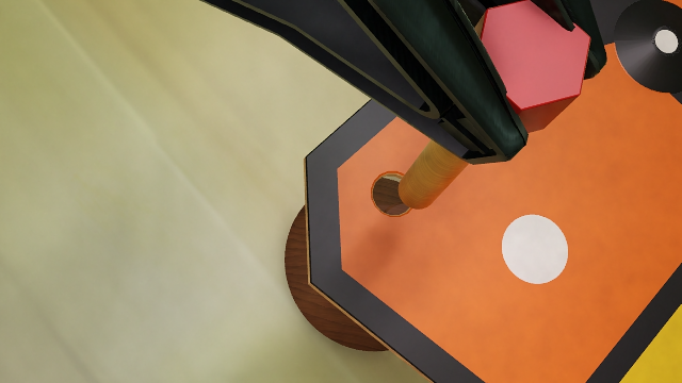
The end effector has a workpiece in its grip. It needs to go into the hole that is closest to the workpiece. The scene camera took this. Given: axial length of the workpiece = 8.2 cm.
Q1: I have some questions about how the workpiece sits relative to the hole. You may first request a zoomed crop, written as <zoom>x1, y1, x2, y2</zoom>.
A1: <zoom>330, 140, 480, 290</zoom>
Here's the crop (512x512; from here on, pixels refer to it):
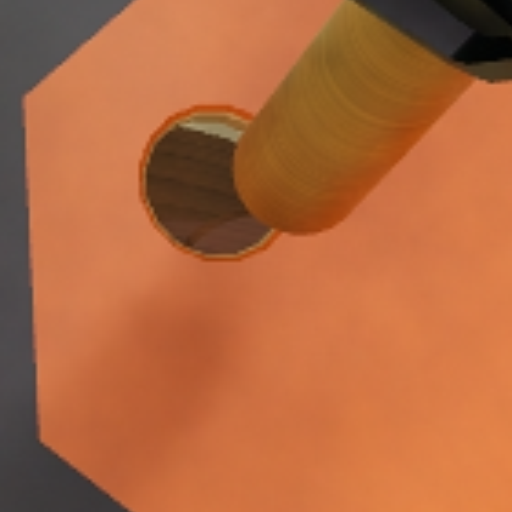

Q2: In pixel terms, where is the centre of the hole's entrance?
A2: [218, 182]

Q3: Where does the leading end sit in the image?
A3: [294, 175]

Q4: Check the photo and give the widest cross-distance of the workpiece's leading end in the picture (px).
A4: 134 px

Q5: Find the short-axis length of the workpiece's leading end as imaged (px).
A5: 126 px

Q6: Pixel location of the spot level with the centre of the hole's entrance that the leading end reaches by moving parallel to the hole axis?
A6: [206, 249]

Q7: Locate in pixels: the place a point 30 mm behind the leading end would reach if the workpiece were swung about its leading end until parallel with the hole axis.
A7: [449, 43]

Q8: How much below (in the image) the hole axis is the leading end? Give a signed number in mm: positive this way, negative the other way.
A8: 4.6

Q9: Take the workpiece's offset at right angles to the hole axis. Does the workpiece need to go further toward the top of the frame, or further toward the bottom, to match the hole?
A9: Further toward the top

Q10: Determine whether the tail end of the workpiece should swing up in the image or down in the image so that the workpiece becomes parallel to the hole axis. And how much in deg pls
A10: 0°

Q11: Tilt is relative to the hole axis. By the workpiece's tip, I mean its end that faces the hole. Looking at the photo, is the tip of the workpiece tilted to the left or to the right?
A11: To the right.

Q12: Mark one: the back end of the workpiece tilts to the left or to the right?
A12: left
